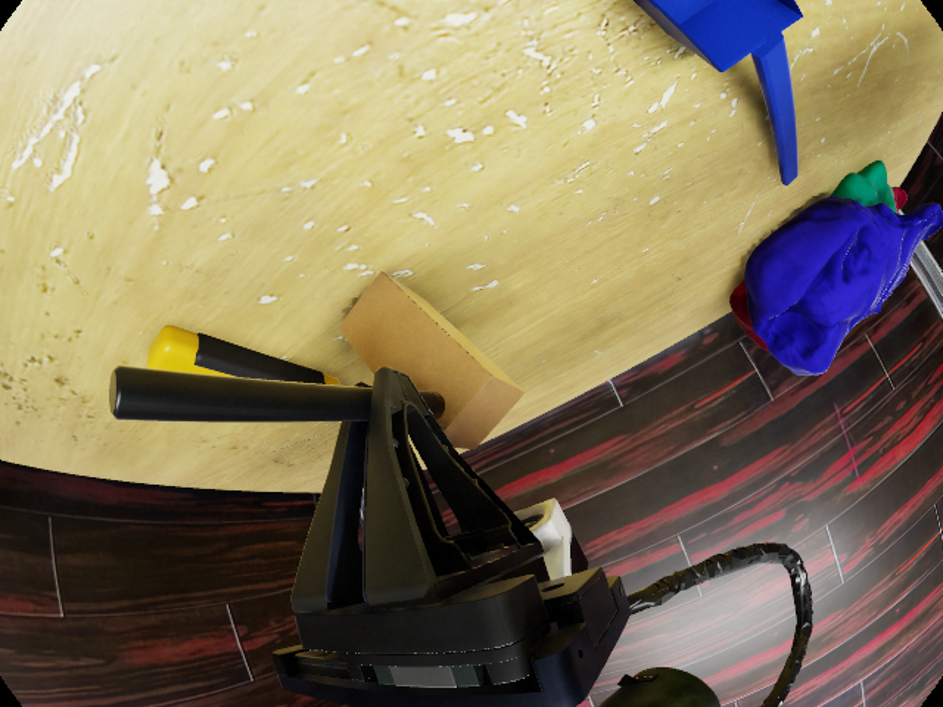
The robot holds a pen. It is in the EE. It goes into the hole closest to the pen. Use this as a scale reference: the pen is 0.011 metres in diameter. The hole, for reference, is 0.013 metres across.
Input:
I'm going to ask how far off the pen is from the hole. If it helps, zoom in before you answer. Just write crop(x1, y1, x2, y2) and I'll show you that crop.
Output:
crop(360, 330, 510, 480)
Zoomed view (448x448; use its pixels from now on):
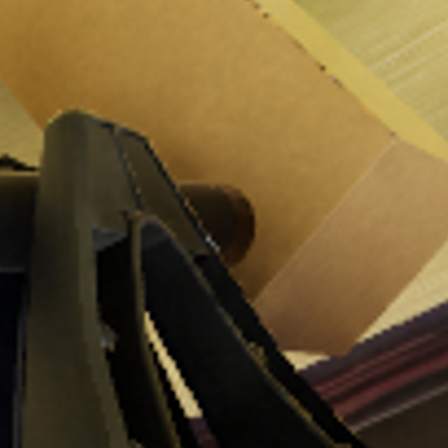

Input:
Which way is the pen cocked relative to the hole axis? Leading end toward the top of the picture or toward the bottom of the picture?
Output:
Up

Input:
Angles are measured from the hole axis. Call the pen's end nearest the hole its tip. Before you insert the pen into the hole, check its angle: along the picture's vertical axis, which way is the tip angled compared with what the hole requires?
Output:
Up

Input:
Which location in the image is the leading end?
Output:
(207, 222)

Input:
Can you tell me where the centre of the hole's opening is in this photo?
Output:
(216, 228)

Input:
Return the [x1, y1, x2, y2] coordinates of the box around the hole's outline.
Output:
[178, 183, 255, 273]

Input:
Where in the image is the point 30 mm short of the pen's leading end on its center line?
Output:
(67, 221)

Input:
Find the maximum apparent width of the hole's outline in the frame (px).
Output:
91 px

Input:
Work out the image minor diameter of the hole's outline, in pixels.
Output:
76 px

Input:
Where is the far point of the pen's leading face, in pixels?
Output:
(175, 214)

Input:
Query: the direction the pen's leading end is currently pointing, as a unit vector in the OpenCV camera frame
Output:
[0.46, 0.11, 0.88]

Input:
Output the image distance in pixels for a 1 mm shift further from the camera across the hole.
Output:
6.0

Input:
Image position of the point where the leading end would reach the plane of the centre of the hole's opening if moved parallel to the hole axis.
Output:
(221, 226)
